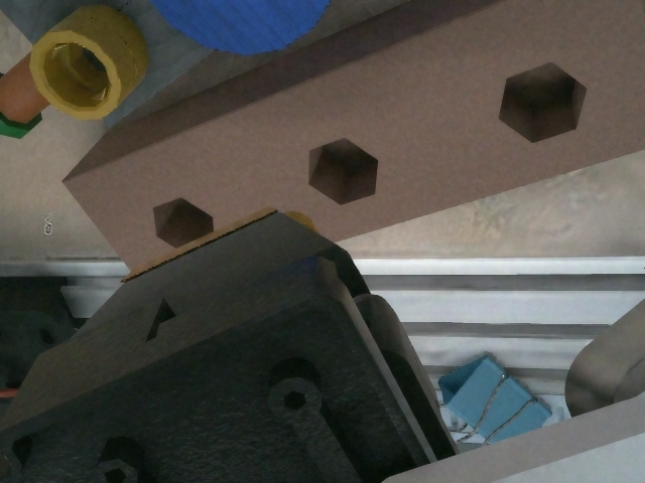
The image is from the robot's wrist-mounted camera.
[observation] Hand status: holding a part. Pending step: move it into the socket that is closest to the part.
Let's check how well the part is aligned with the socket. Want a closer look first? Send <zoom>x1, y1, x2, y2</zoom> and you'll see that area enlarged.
<zoom>190, 60, 430, 300</zoom>
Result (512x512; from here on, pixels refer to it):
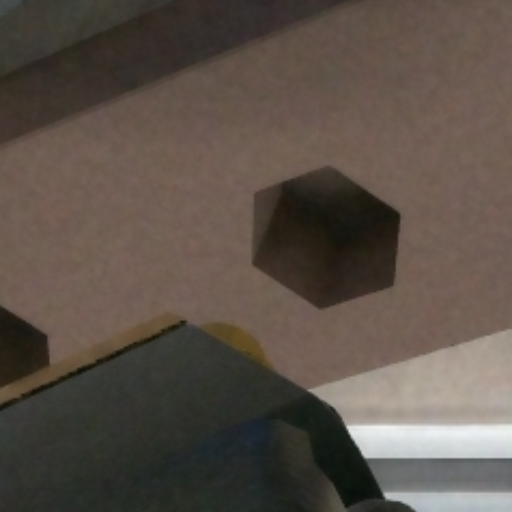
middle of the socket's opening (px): (324, 239)
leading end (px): (217, 363)
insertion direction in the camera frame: [0.20, -0.59, 0.78]
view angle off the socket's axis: 33°
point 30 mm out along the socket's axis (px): (290, 337)
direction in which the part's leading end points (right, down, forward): [0.01, -0.43, 0.90]
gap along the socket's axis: 46.5 mm
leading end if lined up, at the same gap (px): (268, 399)
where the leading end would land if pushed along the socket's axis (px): (281, 207)

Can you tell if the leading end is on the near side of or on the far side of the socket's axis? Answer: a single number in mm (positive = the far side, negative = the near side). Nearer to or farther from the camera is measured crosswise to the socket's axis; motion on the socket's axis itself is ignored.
-3.0

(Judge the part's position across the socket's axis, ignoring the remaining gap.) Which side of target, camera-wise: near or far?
Near.

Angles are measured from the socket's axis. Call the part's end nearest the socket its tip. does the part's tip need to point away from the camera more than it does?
no

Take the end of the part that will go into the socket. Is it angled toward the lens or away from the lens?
Away from the lens

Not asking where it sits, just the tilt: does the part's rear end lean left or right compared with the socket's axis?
right

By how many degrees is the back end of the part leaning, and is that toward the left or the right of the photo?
7°, toward the right.
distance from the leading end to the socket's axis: 9.4 mm
